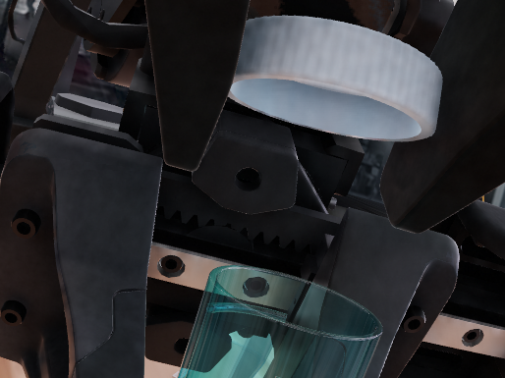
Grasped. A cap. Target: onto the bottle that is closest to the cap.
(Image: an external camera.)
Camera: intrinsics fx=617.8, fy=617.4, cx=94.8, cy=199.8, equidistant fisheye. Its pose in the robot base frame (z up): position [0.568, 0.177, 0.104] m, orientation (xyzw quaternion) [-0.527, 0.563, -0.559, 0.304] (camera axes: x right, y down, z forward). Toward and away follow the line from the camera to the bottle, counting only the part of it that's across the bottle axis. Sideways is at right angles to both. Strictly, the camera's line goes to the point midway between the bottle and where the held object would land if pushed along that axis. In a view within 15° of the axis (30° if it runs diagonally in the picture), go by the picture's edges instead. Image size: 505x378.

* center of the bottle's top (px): (297, 297)
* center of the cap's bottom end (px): (325, 111)
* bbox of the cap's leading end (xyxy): [216, 73, 434, 142]
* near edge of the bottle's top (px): (291, 323)
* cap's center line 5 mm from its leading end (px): (333, 70)
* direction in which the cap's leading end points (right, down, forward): [-0.24, 0.97, 0.01]
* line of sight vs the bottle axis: 76 deg
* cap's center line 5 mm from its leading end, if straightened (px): (336, 70)
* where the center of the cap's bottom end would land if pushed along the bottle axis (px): (270, 291)
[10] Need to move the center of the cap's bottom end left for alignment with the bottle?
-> no
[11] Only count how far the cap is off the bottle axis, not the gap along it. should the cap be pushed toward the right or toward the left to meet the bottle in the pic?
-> toward the right
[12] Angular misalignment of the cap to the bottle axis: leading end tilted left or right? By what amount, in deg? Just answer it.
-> 4 deg right
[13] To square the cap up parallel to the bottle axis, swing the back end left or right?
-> right
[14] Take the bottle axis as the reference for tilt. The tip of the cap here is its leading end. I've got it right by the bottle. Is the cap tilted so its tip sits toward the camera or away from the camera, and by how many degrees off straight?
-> Tip toward the camera, 10°
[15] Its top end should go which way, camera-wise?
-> Toward the camera.
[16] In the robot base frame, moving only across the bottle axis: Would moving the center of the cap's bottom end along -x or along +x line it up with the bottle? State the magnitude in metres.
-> 0.0011 m -x
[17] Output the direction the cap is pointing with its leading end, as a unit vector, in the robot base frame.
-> [-0.17, 0.05, -0.98]
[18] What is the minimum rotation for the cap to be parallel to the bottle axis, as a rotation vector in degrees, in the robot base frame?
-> [-3, -10, 0]
